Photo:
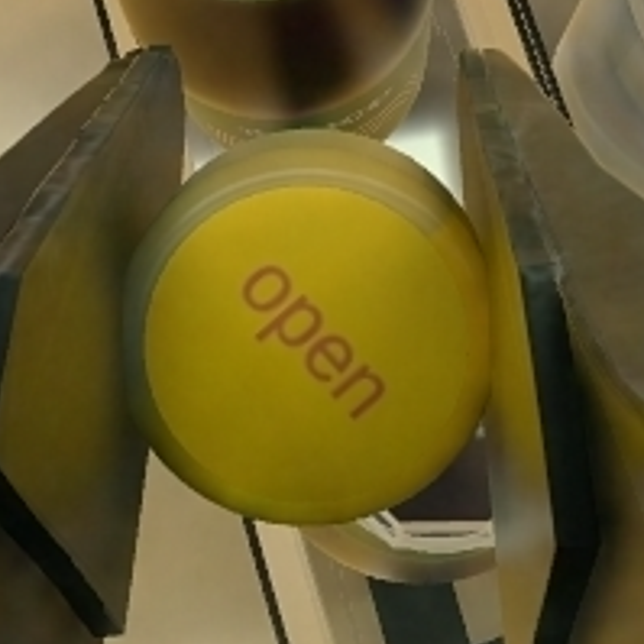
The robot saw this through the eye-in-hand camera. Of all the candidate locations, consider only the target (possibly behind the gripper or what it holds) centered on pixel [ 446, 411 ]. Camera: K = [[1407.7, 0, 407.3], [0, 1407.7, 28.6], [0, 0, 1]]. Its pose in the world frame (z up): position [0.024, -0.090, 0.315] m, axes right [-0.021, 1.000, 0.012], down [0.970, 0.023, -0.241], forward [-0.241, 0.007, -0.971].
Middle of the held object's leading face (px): (313, 303)
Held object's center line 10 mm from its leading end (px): (308, 335)
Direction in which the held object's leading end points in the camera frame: [-0.02, -0.08, 1.00]
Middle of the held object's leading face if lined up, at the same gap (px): (449, 413)
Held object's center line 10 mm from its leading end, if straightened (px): (307, 297)
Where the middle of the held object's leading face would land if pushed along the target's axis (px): (318, 308)
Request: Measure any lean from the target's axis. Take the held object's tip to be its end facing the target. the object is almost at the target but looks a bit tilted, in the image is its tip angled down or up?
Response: its tip is angled up.
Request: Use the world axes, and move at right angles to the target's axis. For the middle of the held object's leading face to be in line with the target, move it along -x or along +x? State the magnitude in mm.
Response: 9.6 mm +x
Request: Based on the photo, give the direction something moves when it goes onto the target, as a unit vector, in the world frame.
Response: [0.00, 0.00, -1.00]
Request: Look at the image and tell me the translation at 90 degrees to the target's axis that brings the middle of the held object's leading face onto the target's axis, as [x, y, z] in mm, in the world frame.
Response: [9.6, 12.7, 0.0]
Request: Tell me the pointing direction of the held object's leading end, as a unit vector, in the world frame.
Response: [-0.31, -0.02, -0.95]
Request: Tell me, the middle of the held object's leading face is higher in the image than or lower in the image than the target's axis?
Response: Higher
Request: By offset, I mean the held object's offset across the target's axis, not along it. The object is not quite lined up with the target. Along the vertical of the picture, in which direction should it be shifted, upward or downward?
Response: Downward
